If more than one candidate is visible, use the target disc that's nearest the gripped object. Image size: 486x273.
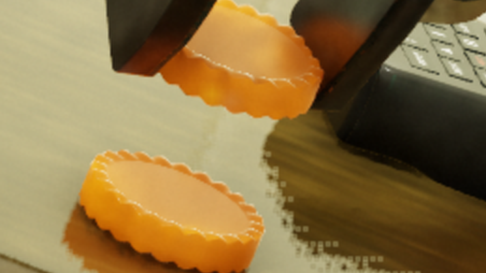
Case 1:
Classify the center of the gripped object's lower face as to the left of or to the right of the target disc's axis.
Left
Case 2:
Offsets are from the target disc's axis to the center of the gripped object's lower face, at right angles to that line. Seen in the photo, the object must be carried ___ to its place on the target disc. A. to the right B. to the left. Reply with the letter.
A
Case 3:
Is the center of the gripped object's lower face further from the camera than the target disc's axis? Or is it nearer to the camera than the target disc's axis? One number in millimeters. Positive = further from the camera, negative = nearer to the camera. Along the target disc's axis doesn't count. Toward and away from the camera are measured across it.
1.4
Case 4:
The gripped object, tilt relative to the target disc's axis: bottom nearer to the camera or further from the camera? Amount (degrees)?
Further, 6 degrees
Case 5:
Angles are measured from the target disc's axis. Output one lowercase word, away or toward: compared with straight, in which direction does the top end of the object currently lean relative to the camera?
toward
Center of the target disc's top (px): (179, 193)
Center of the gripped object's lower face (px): (223, 72)
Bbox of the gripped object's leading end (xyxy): [134, 24, 310, 121]
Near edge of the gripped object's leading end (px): (208, 106)
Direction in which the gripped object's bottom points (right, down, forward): [-0.35, 0.84, 0.41]
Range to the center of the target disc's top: 49.4 cm
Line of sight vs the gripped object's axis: 67 degrees
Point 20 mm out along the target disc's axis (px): (222, 90)
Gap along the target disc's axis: 22.7 mm
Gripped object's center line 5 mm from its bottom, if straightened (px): (234, 45)
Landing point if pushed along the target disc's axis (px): (174, 188)
